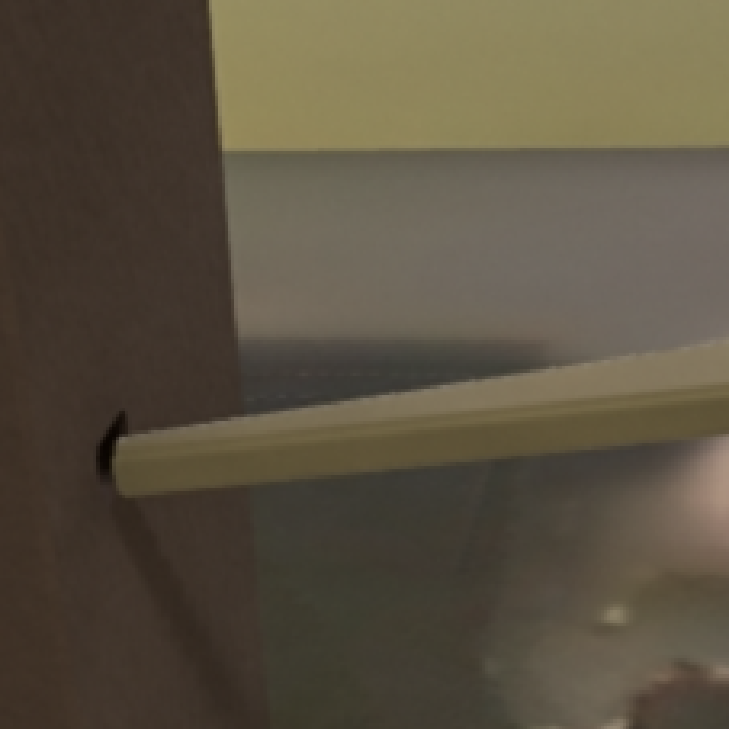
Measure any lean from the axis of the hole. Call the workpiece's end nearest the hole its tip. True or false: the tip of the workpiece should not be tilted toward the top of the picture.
False

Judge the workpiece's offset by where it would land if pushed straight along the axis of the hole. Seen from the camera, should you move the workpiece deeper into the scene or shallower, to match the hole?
Deeper

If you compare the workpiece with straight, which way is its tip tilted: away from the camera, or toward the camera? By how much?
Toward the camera, 8 degrees

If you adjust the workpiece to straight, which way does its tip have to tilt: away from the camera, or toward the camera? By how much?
Away from the camera, 8 degrees
